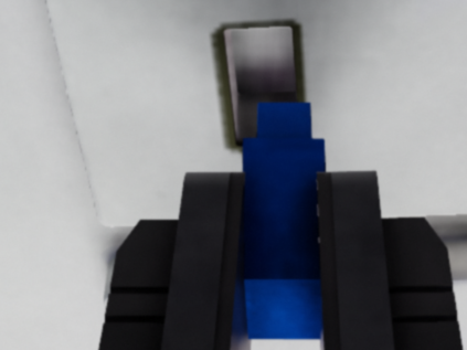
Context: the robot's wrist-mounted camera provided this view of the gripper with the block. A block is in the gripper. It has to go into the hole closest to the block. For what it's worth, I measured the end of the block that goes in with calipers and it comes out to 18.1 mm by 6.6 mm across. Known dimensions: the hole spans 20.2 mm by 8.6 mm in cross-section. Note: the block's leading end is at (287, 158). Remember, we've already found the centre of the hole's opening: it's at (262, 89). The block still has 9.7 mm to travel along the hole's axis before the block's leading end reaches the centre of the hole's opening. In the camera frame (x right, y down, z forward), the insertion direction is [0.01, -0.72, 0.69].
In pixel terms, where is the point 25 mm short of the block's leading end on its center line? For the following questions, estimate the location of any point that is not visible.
(287, 303)
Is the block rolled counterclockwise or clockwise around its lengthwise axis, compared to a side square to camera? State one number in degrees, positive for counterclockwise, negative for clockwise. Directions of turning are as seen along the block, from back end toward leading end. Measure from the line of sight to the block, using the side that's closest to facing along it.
2
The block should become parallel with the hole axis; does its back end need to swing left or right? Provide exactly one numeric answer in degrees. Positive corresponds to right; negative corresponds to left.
1
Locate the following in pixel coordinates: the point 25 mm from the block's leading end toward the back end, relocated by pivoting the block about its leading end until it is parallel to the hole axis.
(289, 318)
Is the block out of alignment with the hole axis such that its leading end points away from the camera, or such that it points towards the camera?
away
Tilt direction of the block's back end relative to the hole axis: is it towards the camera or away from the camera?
towards
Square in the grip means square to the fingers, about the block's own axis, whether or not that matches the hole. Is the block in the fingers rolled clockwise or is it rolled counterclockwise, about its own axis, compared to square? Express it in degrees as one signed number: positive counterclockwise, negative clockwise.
1
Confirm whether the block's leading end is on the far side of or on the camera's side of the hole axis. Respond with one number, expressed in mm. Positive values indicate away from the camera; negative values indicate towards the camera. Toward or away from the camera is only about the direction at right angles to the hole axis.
2.9
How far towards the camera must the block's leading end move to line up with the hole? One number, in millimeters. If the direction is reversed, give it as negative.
2.9
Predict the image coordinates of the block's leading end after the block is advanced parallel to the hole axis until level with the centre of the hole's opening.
(286, 106)
